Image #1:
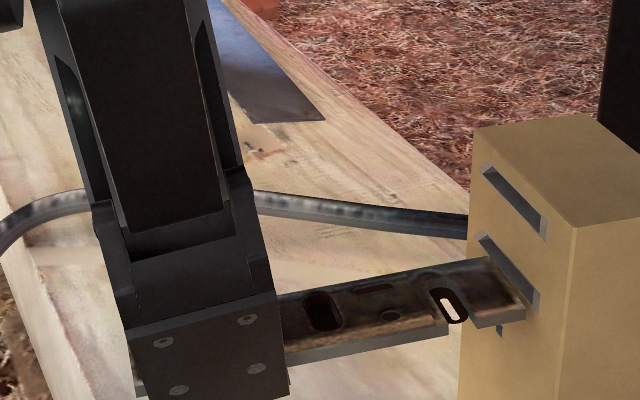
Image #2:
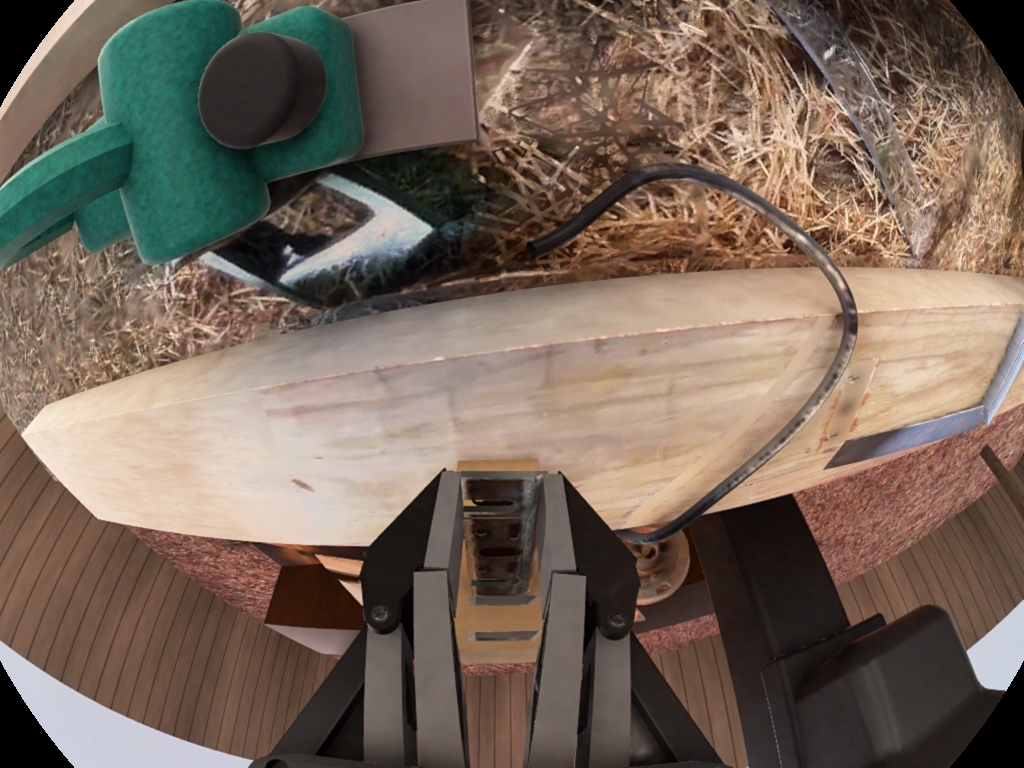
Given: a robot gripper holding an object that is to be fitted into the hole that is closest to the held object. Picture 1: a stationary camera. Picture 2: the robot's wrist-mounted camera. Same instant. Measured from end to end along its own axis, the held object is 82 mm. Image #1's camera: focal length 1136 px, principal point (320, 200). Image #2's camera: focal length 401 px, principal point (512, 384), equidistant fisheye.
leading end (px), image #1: (502, 281)
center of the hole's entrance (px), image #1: (504, 263)
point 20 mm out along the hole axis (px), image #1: (419, 278)
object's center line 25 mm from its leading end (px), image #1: (392, 303)
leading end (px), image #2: (501, 593)
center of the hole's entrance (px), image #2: (506, 600)
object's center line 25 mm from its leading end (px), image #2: (502, 567)
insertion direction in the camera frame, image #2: [0.02, 0.79, 0.61]
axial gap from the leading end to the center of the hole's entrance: 1 mm
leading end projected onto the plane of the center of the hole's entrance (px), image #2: (501, 594)
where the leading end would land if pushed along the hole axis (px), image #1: (507, 280)

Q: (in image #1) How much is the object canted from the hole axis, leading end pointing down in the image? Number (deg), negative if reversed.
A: -1.1

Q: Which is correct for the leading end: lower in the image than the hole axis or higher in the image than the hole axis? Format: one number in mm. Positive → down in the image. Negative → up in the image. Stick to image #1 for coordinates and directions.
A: 4

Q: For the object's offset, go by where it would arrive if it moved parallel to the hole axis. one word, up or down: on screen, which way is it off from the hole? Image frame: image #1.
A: down

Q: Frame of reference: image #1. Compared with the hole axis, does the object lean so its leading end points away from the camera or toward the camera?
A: toward

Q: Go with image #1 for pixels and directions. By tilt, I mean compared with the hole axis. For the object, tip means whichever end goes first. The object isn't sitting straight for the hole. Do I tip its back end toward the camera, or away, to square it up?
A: Toward

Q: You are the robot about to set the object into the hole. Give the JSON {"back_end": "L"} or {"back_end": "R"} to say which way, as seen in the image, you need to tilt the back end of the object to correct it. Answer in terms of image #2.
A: {"back_end": "L"}

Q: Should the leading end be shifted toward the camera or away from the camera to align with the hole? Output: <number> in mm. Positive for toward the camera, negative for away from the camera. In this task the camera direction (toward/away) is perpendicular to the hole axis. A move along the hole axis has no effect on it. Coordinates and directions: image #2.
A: 3

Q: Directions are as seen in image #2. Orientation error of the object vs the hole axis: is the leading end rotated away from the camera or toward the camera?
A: toward
